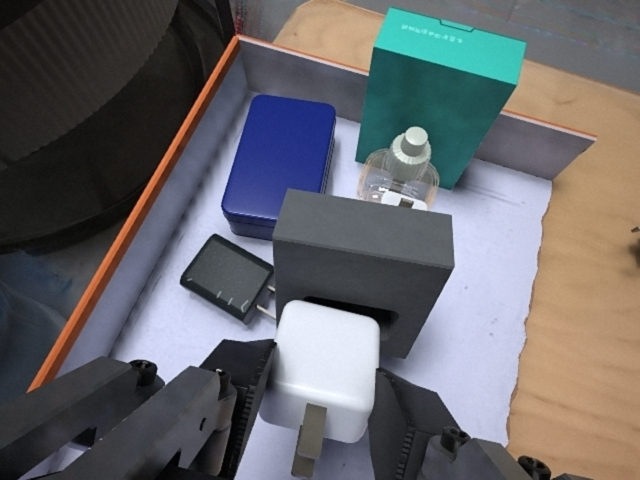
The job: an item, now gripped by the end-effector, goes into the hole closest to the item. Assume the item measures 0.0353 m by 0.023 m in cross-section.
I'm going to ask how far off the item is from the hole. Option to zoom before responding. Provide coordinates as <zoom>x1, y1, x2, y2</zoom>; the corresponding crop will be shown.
<zoom>220, 150, 550, 480</zoom>
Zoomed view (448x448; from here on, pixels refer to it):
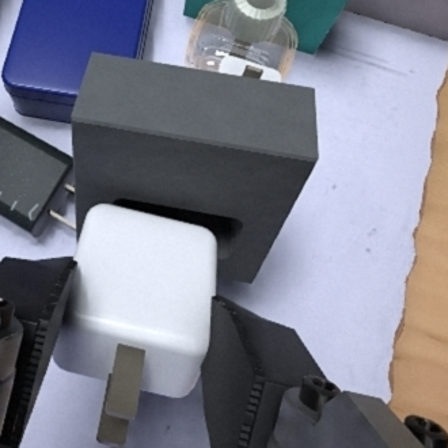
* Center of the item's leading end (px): x=147, y=238
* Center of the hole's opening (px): x=173, y=230
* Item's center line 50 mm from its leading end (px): x=117, y=418
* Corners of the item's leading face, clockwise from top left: x=98, y=197, x=213, y=225, x=193, y=276, x=87, y=250
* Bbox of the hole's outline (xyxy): [111, 196, 245, 260]
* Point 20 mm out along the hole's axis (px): x=164, y=294
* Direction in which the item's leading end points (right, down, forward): [0.14, -0.56, 0.81]
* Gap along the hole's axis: 7.0 mm
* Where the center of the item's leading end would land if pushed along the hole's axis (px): x=151, y=217

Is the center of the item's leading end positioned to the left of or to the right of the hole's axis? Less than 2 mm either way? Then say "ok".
Left

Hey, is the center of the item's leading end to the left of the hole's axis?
Yes

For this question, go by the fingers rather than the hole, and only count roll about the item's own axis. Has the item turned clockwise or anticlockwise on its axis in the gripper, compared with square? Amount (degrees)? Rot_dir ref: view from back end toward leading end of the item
0 deg

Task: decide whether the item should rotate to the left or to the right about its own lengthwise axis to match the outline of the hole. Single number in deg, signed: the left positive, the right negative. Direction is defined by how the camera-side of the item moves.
5

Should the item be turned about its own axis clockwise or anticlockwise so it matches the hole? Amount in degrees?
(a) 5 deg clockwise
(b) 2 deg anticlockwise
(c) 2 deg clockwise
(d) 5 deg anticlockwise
d

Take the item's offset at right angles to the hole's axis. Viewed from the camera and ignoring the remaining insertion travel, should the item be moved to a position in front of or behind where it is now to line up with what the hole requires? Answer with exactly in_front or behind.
behind

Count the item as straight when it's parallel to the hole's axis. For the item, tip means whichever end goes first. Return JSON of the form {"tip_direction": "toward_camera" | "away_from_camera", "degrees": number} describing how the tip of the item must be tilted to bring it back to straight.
{"tip_direction": "toward_camera", "degrees": 15}

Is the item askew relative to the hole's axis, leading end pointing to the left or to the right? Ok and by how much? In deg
Left, 1 deg
